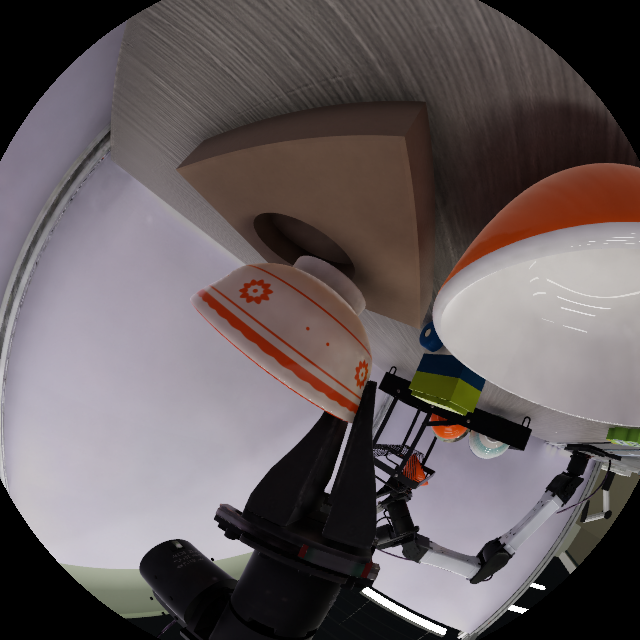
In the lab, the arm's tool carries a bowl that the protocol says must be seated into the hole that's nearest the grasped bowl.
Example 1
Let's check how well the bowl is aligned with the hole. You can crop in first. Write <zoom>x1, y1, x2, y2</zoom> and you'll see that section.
<zoom>220, 160, 500, 440</zoom>
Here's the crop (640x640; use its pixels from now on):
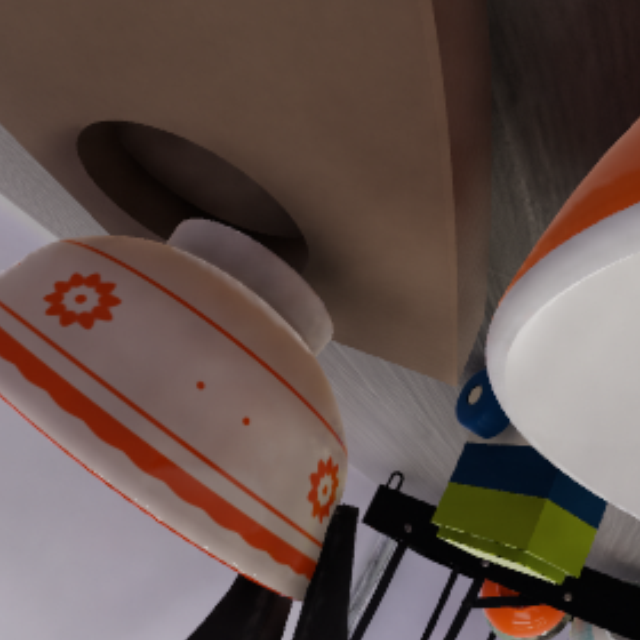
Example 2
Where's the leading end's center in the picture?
(254, 282)
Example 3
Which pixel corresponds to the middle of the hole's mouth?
(188, 208)
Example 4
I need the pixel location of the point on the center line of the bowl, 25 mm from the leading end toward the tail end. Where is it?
(198, 355)
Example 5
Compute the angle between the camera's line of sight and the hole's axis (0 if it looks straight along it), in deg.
69
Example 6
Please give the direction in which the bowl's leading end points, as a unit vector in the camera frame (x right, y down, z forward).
[0.58, -0.79, 0.19]
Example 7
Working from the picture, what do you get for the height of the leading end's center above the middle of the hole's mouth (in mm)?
9
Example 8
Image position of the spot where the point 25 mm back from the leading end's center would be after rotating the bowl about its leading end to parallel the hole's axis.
(210, 363)
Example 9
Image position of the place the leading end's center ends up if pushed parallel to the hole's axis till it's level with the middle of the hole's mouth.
(270, 253)
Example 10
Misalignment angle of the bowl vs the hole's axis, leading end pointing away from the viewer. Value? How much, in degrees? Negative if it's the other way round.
1
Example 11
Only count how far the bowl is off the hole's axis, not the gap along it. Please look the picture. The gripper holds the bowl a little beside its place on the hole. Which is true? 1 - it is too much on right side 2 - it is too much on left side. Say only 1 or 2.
1
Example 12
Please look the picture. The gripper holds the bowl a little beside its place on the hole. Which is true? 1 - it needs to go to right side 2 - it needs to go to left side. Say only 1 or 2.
2
